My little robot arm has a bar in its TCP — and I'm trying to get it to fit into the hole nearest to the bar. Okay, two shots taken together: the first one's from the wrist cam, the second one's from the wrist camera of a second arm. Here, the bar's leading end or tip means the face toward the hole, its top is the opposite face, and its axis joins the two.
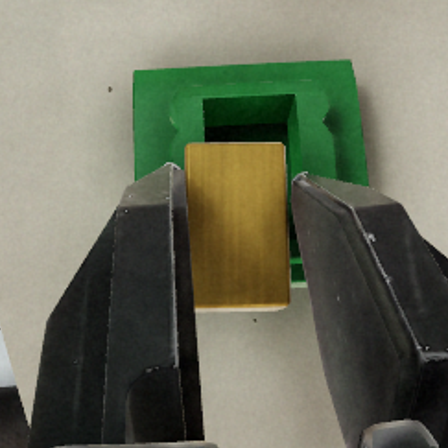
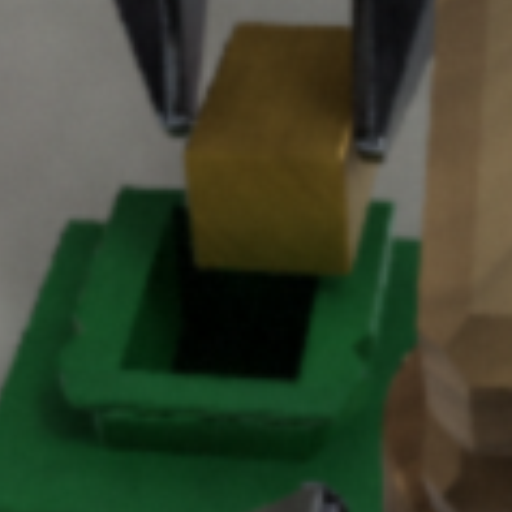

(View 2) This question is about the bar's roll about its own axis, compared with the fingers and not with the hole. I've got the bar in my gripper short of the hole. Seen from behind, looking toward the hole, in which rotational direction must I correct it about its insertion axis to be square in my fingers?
Counter-clockwise
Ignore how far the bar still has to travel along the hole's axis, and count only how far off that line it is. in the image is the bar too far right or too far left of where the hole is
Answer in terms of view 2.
too far right
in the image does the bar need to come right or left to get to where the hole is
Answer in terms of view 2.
left
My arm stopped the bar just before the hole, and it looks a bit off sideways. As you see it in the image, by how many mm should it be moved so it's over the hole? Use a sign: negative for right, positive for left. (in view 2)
+7.0 mm
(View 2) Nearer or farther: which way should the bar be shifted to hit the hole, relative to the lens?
Nearer
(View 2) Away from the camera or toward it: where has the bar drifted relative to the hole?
Away from it
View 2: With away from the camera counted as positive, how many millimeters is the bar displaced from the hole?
11.6 mm
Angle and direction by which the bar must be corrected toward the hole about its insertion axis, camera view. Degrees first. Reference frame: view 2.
2° counterclockwise
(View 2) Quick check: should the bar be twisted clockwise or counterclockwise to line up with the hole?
counterclockwise
